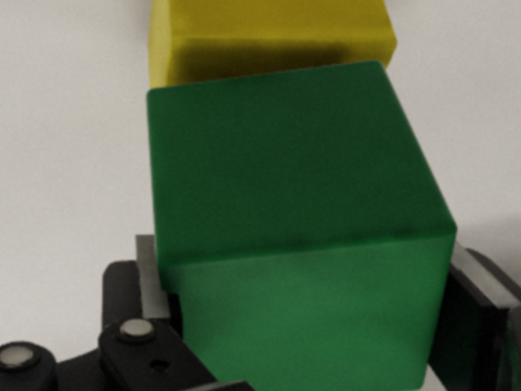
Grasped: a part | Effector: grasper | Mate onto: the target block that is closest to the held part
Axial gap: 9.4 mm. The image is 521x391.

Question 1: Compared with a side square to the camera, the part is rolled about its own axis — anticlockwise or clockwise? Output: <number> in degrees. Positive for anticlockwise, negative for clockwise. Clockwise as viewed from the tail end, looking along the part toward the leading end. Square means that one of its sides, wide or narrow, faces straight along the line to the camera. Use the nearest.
-8
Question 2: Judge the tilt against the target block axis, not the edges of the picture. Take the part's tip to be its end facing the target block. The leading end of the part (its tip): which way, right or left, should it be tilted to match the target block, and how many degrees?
Right, 3°
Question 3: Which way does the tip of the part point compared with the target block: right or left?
Left
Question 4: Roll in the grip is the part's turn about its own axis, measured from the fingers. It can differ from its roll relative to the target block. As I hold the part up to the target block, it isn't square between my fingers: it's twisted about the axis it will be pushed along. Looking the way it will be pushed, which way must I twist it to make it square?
Clockwise
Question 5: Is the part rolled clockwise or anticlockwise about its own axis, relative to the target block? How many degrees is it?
Anticlockwise, 11 deg
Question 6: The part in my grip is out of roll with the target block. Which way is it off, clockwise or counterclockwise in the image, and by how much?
Counterclockwise, by 11°.
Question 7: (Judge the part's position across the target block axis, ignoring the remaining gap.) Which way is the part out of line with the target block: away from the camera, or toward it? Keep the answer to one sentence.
It is out of line away from the camera.
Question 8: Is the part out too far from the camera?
Yes
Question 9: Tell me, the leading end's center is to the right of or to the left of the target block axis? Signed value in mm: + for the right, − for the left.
-1.6
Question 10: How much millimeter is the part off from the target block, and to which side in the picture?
1.6 mm to the left
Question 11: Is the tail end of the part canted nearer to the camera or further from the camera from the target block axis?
Nearer
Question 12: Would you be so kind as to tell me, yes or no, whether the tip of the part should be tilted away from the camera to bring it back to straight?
No
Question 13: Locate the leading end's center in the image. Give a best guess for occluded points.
(264, 158)
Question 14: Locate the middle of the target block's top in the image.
(264, 118)
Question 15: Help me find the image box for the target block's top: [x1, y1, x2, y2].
[153, 36, 401, 182]
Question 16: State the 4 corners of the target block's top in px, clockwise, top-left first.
(171, 36), (401, 43), (338, 182), (153, 178)
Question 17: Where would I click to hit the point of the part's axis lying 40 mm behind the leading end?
(294, 293)
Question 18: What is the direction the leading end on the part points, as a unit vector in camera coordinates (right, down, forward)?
[-0.02, -0.68, 0.73]
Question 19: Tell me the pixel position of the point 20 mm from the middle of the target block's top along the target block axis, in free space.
(275, 186)
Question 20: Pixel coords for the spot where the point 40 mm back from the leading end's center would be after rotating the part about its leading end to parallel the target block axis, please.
(288, 313)
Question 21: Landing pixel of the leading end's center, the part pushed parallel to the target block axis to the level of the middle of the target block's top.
(259, 127)
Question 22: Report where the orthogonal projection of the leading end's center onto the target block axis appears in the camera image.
(269, 148)
